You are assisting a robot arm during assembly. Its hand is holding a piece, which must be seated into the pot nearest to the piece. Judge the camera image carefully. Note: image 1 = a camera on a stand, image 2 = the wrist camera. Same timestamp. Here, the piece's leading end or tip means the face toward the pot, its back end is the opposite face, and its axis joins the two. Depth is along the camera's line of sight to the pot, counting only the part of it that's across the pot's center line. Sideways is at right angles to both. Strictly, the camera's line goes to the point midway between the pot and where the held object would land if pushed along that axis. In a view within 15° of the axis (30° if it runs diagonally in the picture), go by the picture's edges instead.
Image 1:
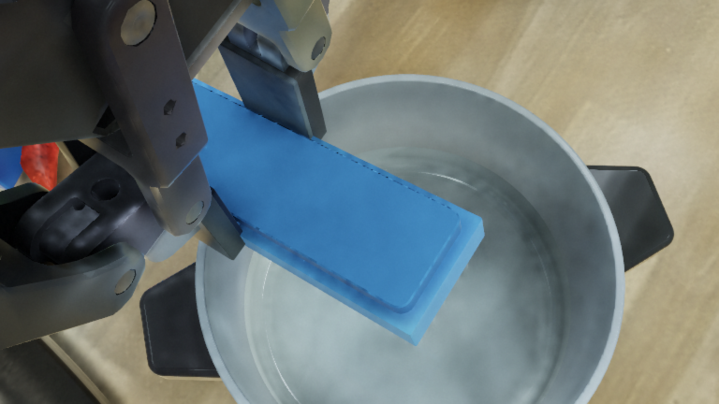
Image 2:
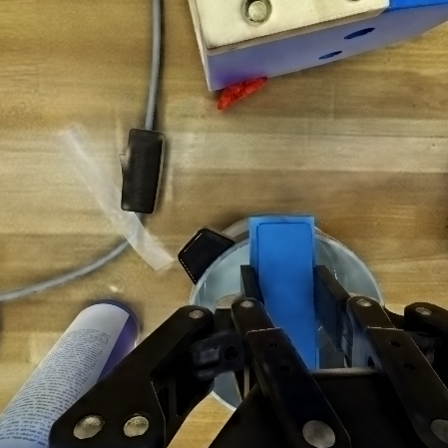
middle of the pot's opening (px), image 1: (405, 261)
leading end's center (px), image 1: (292, 203)
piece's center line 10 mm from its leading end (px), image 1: (280, 185)
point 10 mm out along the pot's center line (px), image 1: (406, 251)
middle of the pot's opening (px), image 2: (286, 330)
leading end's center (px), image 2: (281, 310)
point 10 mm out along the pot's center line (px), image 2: (290, 340)
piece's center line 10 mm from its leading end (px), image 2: (285, 316)
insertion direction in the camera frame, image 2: [-0.03, -0.11, 0.99]
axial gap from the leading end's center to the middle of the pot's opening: 0.0287 m
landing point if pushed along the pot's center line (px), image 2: (271, 285)
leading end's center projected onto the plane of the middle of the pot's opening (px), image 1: (306, 236)

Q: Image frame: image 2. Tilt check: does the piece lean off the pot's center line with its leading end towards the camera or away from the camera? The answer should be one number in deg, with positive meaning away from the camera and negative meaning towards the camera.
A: 10

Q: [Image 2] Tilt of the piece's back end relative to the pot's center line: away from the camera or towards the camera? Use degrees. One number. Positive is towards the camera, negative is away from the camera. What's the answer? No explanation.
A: 10

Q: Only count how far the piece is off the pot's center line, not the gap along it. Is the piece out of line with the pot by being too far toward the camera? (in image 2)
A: Yes

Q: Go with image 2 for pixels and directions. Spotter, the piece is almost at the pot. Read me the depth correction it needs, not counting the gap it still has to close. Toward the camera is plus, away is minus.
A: -30.4 mm

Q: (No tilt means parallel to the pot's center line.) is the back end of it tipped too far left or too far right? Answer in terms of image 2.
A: right

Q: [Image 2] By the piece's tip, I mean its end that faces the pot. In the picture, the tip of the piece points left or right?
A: left

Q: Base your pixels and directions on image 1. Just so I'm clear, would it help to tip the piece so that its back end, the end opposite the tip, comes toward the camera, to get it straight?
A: Yes

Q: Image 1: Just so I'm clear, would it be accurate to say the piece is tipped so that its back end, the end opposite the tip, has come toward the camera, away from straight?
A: No
